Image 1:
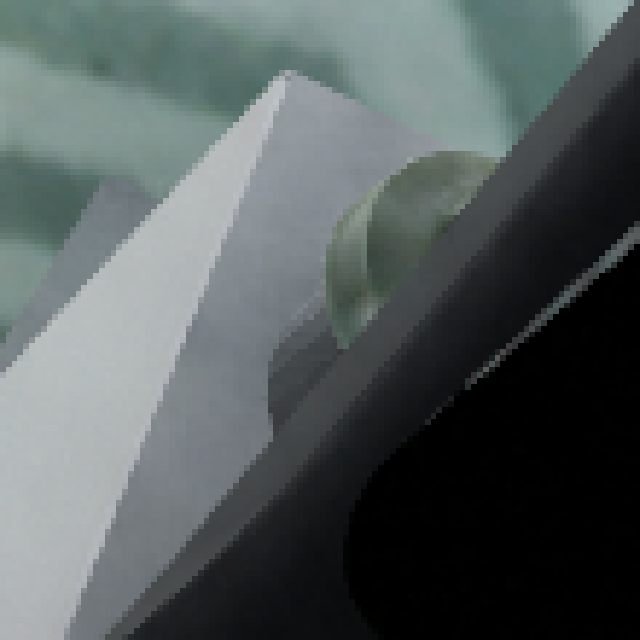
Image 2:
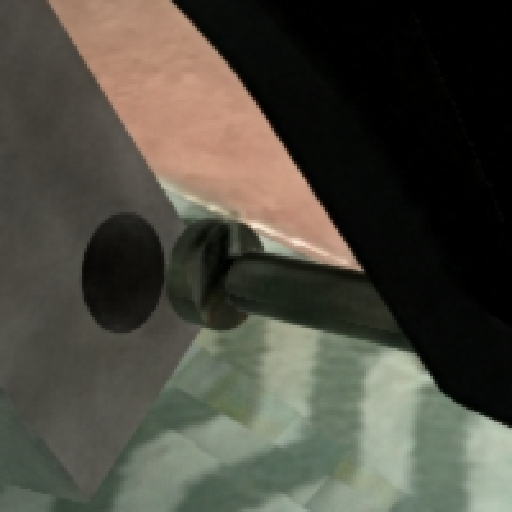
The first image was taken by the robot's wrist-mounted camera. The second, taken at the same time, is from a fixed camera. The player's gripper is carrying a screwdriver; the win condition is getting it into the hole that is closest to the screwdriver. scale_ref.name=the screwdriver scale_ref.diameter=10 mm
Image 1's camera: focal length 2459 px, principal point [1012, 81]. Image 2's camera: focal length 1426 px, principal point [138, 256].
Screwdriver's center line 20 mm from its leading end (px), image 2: [375, 308]
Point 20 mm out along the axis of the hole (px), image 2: [297, 289]
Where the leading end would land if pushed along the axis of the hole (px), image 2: [142, 265]
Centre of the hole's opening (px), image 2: [124, 273]
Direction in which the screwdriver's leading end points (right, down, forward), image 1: [-0.66, 0.38, 0.65]
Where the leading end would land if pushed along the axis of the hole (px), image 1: [360, 357]
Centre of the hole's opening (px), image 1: [399, 402]
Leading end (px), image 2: [197, 269]
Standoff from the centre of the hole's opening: 6.9 mm
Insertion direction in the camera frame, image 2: [-0.74, -0.06, 0.67]
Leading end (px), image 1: [428, 302]
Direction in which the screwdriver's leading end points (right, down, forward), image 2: [-0.70, -0.15, 0.70]
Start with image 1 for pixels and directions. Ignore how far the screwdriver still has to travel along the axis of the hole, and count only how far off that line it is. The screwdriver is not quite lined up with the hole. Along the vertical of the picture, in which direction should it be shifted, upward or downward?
Downward
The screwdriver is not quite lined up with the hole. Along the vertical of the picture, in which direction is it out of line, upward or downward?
Upward
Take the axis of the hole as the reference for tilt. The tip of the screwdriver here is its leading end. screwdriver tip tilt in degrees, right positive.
-6
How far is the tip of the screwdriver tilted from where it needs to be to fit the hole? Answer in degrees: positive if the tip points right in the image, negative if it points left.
-6°
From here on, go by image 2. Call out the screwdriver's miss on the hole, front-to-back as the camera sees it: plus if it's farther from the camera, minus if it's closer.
+2.4 mm
